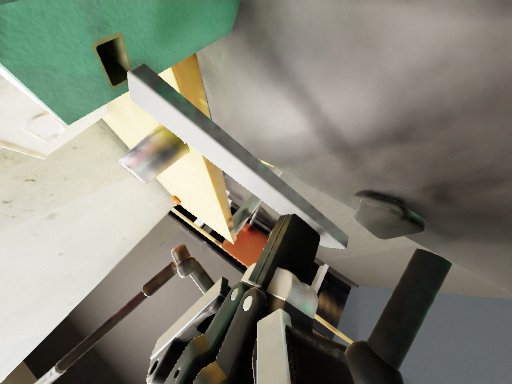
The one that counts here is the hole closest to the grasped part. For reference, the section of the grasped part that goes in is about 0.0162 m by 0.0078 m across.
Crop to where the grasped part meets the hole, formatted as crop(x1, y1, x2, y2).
crop(40, 0, 280, 240)
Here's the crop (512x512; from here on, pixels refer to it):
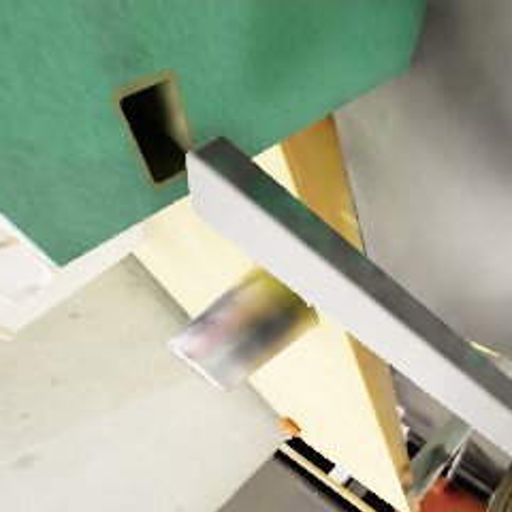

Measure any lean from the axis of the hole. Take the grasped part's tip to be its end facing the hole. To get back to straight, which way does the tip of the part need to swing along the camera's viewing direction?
Away from the camera

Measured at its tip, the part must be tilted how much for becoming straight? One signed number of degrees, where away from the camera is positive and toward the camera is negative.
+3.4°

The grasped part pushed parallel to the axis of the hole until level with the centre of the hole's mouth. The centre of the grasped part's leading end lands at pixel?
(168, 142)

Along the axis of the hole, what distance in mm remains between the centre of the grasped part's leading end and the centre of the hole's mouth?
7 mm

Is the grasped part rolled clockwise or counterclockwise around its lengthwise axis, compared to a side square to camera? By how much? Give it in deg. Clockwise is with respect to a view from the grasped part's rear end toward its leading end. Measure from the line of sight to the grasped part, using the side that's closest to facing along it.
clockwise, 32.2°

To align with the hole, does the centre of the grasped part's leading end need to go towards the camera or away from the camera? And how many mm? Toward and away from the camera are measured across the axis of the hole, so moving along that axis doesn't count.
towards, 2 mm

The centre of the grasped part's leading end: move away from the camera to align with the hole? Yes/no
no

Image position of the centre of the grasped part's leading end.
(200, 173)

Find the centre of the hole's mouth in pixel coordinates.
(163, 136)

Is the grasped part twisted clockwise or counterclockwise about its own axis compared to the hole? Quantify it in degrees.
clockwise, 5.7°

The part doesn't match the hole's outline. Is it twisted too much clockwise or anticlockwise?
clockwise

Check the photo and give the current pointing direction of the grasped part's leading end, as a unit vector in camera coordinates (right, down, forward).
[-0.76, -0.59, -0.28]

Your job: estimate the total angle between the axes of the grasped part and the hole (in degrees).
6.3°
